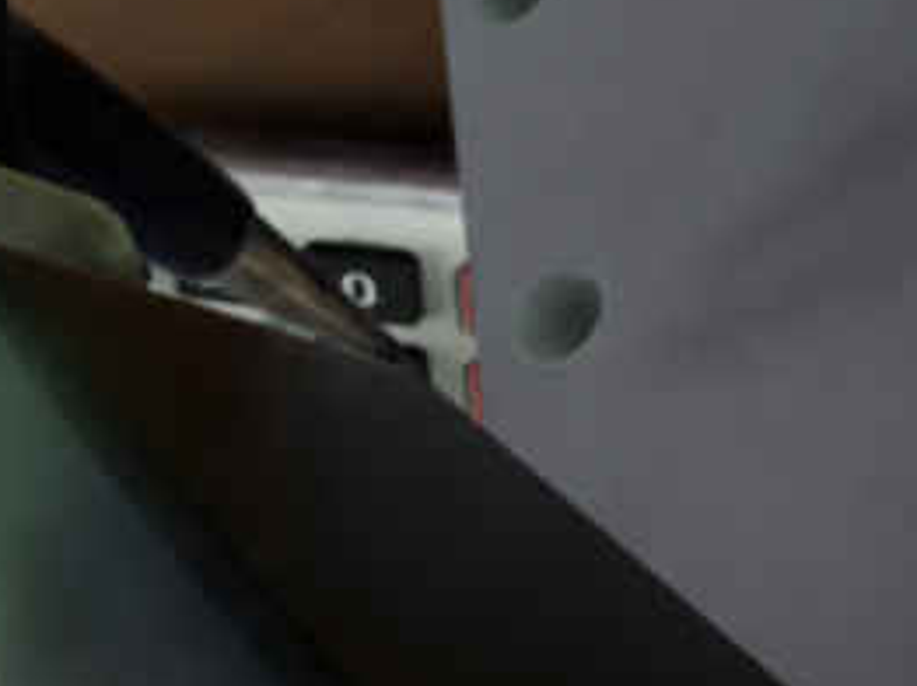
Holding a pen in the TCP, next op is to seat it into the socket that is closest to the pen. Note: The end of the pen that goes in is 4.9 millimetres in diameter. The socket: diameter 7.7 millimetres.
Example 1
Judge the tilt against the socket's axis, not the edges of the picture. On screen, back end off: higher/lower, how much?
Higher, 6°

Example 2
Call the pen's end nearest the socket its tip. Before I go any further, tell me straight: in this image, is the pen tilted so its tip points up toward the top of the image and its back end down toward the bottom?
No

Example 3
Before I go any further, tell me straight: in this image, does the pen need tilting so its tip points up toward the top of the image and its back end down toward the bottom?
Yes

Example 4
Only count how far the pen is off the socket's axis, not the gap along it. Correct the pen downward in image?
No

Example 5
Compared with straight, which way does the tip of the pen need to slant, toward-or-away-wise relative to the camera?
Away from the camera

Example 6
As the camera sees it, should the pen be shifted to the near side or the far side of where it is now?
the near side
